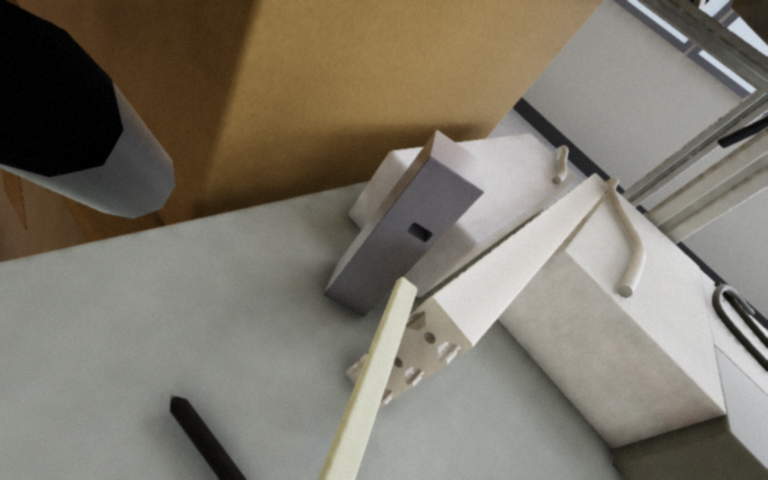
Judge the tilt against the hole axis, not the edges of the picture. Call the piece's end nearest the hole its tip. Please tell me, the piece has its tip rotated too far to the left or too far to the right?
Too far to the right.
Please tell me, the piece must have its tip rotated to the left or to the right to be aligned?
To the left.
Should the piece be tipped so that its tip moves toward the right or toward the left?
Its tip should move toward the left.
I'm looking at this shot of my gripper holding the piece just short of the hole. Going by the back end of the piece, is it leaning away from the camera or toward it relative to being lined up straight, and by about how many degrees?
Away from the camera, 3°
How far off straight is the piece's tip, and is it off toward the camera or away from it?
3°, toward the camera
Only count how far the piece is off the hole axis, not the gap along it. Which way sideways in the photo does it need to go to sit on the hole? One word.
right
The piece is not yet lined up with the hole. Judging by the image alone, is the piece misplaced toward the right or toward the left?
Toward the left
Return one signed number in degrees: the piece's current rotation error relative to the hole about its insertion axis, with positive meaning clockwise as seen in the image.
7
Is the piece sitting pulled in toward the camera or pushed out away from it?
Pushed out away from the camera, 1 mm.
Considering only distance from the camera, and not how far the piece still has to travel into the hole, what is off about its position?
It is too far from the camera
